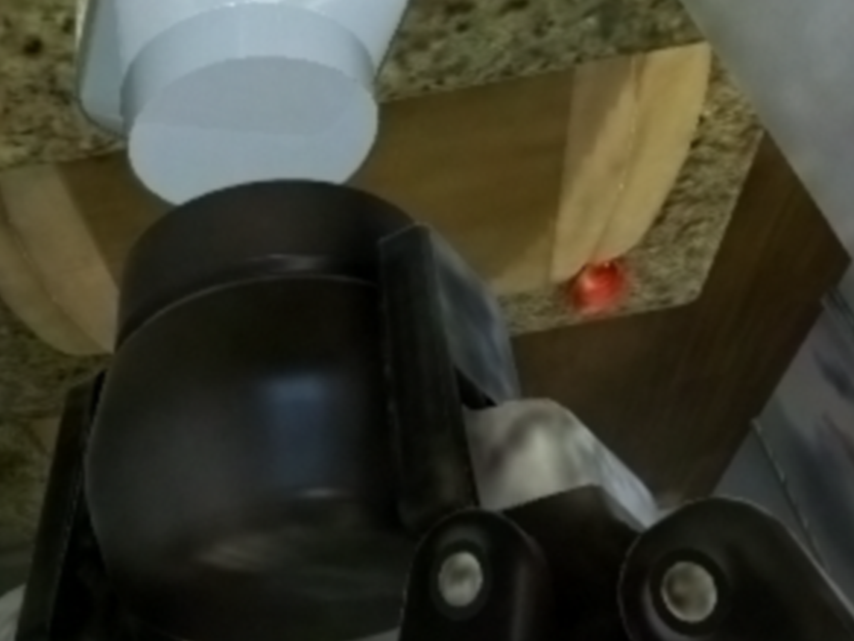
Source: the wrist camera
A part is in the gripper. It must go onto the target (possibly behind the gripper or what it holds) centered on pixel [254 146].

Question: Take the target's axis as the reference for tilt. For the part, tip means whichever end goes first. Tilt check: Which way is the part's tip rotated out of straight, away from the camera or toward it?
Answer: The tip is rotated 4° away from the camera.
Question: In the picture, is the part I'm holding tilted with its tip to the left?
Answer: No
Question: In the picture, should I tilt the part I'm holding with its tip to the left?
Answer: Yes
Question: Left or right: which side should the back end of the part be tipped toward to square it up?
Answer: Right
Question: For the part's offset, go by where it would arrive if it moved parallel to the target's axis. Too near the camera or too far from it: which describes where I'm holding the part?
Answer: Too far from it.
